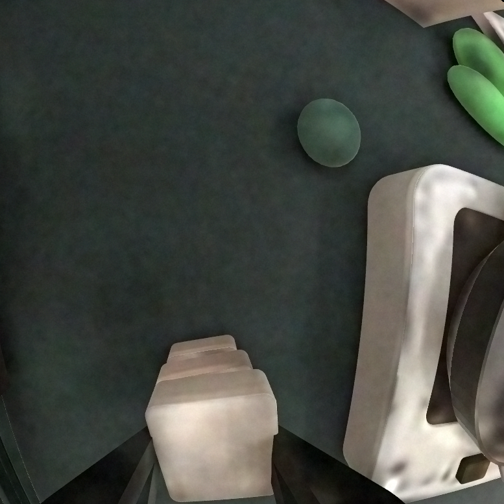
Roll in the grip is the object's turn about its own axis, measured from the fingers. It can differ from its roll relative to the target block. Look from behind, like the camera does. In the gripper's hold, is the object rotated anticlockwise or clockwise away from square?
It's rotated anticlockwise by 7 degrees.
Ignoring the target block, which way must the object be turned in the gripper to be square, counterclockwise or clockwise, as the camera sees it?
It must be turned clockwise in the gripper.
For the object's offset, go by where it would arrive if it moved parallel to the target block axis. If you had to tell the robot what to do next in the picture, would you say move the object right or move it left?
I'd say move it left.
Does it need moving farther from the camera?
Yes.
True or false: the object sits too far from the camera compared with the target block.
False
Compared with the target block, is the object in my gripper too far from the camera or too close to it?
It's too close to the camera.
